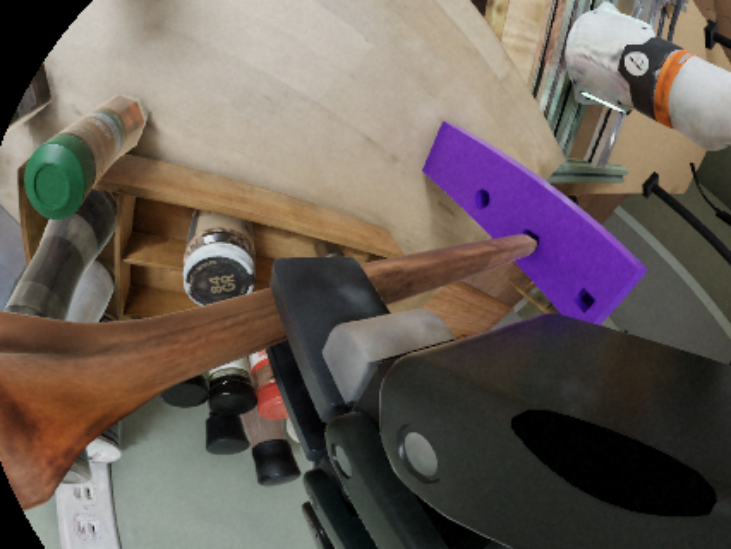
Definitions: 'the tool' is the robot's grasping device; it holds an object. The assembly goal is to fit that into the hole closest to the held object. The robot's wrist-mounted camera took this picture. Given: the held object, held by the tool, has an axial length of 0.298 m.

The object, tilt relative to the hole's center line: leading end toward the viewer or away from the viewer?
away
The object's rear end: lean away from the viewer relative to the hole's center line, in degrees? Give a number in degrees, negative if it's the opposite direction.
-17.4
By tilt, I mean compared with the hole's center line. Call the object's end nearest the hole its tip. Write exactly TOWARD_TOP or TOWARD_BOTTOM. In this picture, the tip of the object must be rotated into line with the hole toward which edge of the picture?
TOWARD_BOTTOM
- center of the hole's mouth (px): (528, 242)
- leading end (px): (527, 244)
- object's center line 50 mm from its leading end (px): (499, 250)
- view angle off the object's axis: 18.7°
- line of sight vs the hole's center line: 35.1°
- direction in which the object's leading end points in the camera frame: [0.64, -0.24, 0.73]
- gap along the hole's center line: 2.0 mm
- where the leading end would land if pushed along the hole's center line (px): (528, 244)
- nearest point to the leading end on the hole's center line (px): (526, 241)
